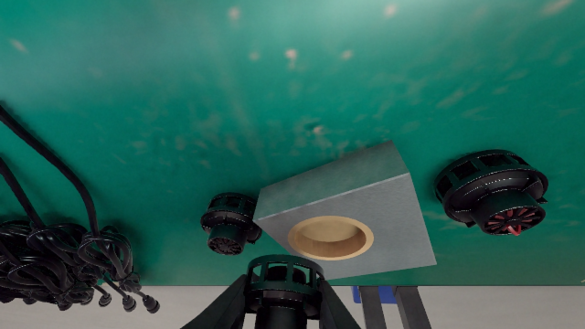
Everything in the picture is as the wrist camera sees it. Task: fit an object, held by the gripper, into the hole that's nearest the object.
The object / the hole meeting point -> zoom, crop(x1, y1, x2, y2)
crop(190, 99, 420, 329)
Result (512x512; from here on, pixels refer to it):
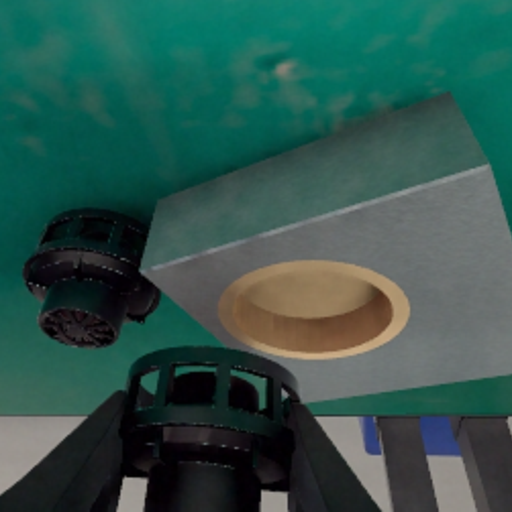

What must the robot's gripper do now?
Shift the object 23 mm to the right and 1 mm toward the viewer. Then slide it straight in.
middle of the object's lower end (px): (213, 384)
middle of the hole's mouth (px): (311, 316)
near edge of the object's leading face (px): (206, 345)
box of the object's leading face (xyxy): [128, 345, 299, 415]
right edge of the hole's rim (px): (392, 319)
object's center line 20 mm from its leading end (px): (203, 494)
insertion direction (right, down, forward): [0.07, -0.65, 0.76]
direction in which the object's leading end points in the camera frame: [0.07, -0.66, 0.75]
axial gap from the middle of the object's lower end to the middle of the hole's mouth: 17 mm
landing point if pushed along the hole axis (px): (220, 313)
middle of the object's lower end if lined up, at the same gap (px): (316, 388)
